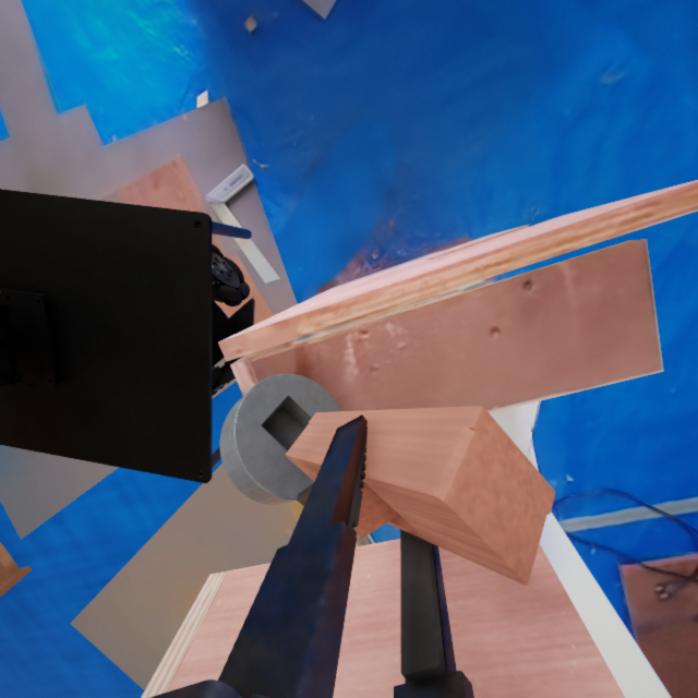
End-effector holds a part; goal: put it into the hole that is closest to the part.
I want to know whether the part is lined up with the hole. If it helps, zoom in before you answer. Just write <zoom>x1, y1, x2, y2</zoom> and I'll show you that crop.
<zoom>210, 220, 640, 650</zoom>
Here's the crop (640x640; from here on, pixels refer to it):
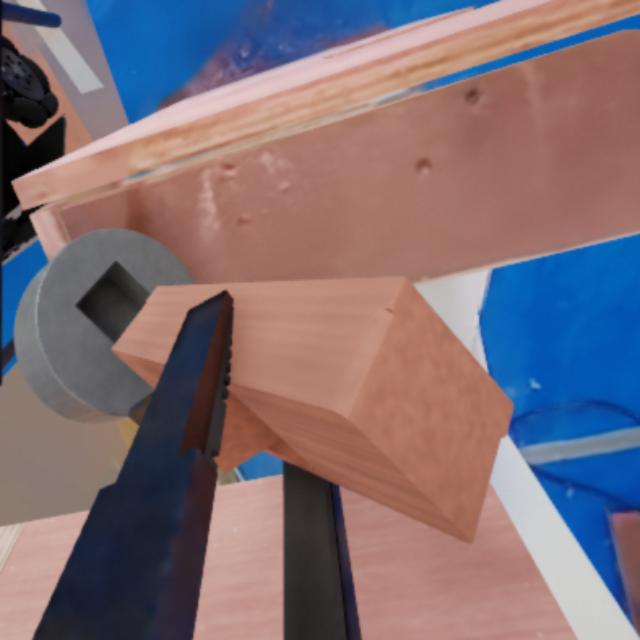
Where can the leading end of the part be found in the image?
[171, 350]
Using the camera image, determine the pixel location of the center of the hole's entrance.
[129, 314]
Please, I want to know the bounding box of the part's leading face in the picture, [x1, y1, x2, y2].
[108, 285, 227, 416]
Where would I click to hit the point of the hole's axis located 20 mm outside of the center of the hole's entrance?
[151, 301]
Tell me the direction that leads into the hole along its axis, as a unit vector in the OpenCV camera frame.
[-0.57, 0.45, 0.69]
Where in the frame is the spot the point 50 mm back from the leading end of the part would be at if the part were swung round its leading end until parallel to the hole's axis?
[258, 314]
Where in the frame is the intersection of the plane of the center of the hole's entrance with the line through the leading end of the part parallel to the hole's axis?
[127, 368]
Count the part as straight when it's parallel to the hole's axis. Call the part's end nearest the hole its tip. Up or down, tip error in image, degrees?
Up 13°
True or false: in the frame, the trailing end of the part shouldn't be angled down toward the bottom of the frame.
True
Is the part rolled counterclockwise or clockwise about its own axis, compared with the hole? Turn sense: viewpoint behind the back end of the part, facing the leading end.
Counterclockwise
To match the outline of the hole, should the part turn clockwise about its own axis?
Yes
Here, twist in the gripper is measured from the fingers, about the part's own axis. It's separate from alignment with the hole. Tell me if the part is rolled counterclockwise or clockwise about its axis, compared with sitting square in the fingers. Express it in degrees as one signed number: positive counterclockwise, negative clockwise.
10
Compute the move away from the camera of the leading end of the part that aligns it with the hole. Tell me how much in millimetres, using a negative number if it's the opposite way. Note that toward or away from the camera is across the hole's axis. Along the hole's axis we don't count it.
11.4
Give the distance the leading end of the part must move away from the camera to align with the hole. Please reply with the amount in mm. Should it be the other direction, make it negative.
11.4
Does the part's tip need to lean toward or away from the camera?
It needs to lean toward the camera.
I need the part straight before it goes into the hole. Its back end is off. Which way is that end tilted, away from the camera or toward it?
Toward the camera.
